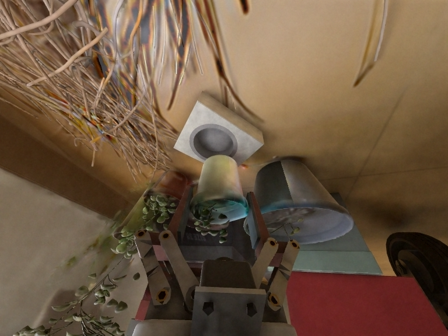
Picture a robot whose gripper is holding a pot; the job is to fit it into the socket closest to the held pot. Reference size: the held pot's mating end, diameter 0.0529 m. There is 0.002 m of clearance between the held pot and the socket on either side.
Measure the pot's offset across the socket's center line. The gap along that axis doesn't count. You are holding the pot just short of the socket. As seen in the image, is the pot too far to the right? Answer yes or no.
Yes
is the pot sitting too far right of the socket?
yes
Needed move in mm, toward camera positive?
23 mm
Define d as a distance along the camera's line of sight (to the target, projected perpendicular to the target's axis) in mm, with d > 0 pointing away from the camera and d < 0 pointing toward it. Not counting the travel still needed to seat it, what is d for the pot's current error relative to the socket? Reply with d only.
23
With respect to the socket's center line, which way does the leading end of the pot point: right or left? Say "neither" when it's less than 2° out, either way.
left
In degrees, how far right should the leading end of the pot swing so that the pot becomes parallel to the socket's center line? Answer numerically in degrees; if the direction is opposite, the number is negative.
+5
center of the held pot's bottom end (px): (220, 166)
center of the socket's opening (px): (213, 145)
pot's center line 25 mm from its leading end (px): (219, 179)
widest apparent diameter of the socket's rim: 41 px
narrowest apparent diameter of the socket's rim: 31 px
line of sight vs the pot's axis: 47°
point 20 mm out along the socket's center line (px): (211, 155)
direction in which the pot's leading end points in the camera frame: [0.00, -0.74, 0.67]
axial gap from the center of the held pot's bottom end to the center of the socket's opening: 15 mm
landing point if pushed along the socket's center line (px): (221, 159)
